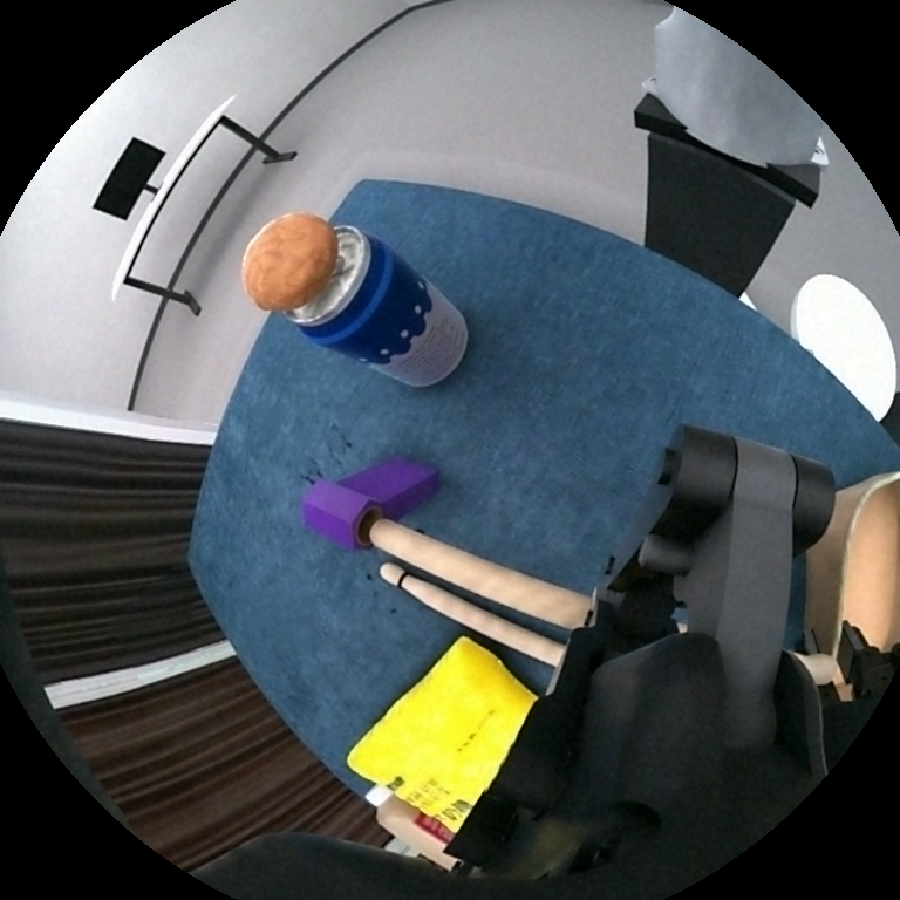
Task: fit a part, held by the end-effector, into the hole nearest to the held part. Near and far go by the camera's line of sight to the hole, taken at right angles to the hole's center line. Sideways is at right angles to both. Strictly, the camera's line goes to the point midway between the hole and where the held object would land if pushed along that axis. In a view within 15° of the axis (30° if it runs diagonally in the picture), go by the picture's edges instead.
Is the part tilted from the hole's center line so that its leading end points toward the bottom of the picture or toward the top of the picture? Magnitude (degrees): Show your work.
Leading end at (376, 529)
50 mm back along its center line: (457, 567)
If it were straight, that would be at (462, 564)
The difference has a component of 3.9 px toward the bottom of the picture
At about 2.19 px/mm, that's 3.9 / 2.19 = 1.8 mm
Its rear end leans asin(1.8 / 50) = 2° that way, so its leading end points toward the top of the picture
So: Up, 2 degrees
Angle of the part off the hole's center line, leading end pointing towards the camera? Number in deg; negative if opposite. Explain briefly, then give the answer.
If it were straight, the part would be seen about 57° from end-on
It's seen about 52° from end-on
Its rear end leans 57 - 52 = 5° nearer to the camera, so its leading end points further from the camera
So: -5
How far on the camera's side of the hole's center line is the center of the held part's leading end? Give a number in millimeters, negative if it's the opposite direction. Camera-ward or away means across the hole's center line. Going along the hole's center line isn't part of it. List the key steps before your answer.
Leading end at (376, 529), hole at (369, 526)
Gap along the axis ≈ 1.7 mm
Pushed straight in, it lands at (373, 528)
Its miss has a component of 4.4 px further from the camera
Scale that way ≈ 1.07 px/mm
Offset = 4.4 / 1.07 = 4.1 mm
So: -4.1
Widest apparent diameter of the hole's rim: 37 px
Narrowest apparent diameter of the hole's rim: 21 px
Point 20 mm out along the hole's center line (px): (401, 539)
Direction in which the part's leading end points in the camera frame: [-0.84, -0.21, 0.51]
